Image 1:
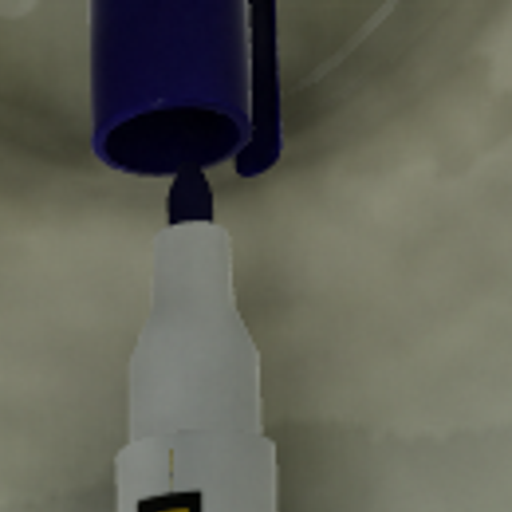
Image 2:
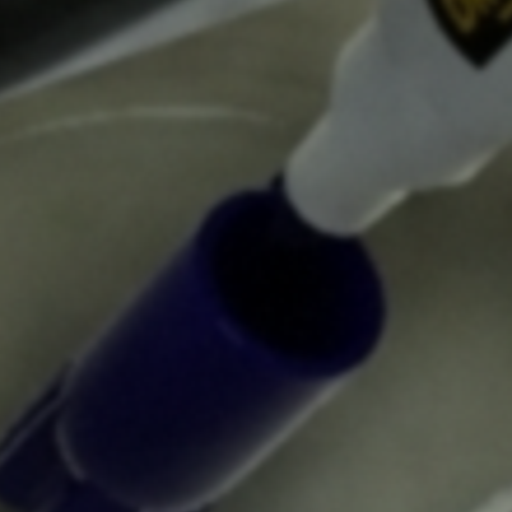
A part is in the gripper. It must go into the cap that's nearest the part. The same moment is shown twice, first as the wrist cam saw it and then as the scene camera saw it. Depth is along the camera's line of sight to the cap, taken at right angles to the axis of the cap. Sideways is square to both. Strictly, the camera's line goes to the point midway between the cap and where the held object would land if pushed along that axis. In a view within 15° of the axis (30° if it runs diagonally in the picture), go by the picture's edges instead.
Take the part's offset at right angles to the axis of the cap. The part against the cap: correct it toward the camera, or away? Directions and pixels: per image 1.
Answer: away
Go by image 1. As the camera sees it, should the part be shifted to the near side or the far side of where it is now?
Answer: the far side
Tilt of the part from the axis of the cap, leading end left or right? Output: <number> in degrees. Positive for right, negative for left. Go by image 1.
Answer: 0
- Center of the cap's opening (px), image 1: [171, 140]
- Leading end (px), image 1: [189, 161]
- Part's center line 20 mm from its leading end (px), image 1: [193, 366]
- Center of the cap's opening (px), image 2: [292, 280]
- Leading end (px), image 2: [280, 240]
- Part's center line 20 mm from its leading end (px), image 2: [415, 103]
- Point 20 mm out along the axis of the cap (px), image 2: [427, 146]
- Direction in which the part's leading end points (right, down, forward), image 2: [-0.54, 0.45, 0.71]
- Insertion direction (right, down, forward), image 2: [-0.54, 0.46, 0.71]
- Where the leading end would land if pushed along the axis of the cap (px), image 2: [259, 261]
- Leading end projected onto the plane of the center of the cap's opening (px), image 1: [188, 128]
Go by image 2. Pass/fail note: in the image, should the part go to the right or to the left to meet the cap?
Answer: To the right
